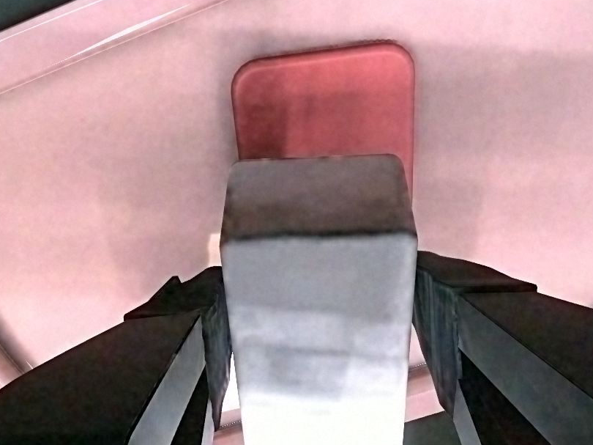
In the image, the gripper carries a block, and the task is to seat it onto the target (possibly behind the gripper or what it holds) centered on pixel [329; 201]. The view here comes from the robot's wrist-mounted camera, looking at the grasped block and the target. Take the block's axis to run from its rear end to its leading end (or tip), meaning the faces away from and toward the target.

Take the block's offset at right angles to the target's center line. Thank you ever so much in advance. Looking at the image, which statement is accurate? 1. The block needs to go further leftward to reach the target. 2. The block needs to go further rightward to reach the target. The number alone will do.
2
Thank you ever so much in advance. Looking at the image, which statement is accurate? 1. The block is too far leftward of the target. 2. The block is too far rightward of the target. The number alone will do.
1
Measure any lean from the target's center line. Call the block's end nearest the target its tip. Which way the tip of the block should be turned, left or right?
It should be turned to the left.
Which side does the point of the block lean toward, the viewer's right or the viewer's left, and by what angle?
The viewer's right, 8°
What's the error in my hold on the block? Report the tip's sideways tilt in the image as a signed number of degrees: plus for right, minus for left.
8°
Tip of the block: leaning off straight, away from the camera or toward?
Toward
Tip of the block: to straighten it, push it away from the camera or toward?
Away
